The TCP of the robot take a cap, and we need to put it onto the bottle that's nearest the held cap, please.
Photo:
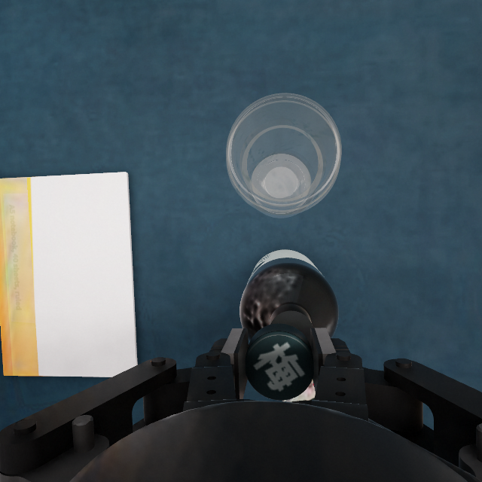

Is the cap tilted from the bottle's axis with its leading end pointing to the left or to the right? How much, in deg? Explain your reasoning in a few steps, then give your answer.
Leading end at (279, 355)
10 mm back along its center line: (279, 362)
If it were straight, that would be at (279, 363)
The difference has a component of 0.2 px to the left
At about 2.31 px/mm, that's 0.2 / 2.31 = 0.1 mm
Its tail end leans asin(0.1 / 10) = 1° that way, so its leading end points to the right
So: 1° right
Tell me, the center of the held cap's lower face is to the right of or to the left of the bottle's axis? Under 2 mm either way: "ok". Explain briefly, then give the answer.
Leading end at (279, 355), bottle at (291, 332)
Gap along the axis ≈ 32.6 mm
Pushed straight on, it lands at (279, 335)
Its miss has a component of 12.2 px to the left
Scale that way ≈ 1.87 px/mm
Offset = 12.2 / 1.87 = 6.5 mm
So: left
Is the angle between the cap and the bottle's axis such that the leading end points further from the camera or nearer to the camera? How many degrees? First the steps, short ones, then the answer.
Leading end at (279, 355)
10 mm back along its center line: (279, 362)
If it were straight, that would be at (279, 363)
The difference has a component of 0.3 px nearer to the camera
At about 2.28 px/mm, that's 0.3 / 2.28 = 0.1 mm
Its tail end leans asin(0.1 / 10) = 1° that way, so its leading end points further from the camera
So: 1° further
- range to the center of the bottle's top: 22.3 cm
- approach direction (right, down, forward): [0.09, -0.05, 0.99]
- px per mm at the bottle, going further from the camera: 1.8
